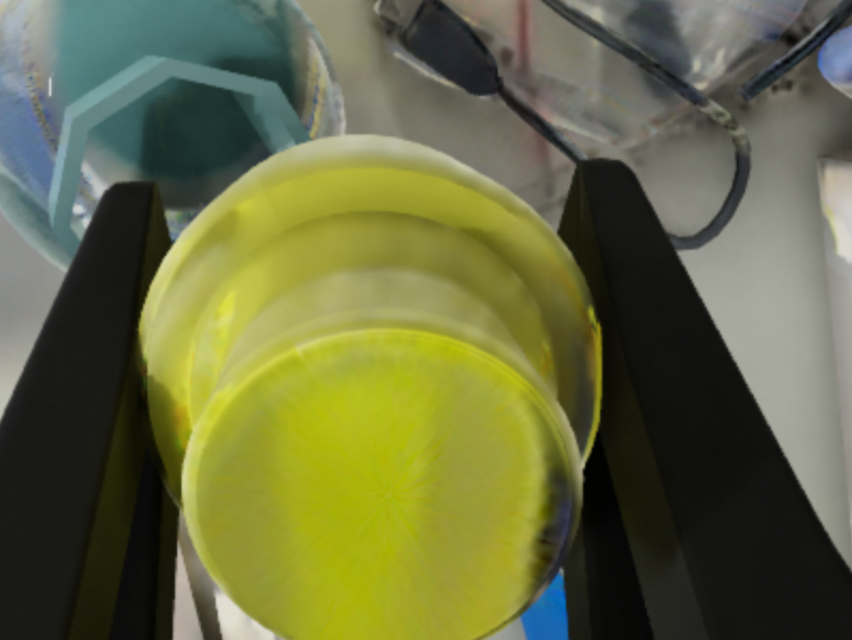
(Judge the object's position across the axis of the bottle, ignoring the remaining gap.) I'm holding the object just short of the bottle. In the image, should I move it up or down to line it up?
up

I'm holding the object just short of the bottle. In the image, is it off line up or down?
down

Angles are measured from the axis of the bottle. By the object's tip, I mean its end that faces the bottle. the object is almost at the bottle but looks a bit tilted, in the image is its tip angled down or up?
its tip is angled down.

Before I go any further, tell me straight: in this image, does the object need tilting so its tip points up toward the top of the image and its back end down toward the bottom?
Yes

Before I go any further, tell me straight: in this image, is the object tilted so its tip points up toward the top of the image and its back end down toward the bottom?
No

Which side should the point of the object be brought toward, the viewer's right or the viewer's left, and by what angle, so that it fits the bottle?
The viewer's left, 12°

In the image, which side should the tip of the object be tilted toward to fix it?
Left

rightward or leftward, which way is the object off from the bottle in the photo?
rightward

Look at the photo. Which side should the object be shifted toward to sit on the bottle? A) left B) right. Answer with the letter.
A

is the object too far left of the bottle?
no
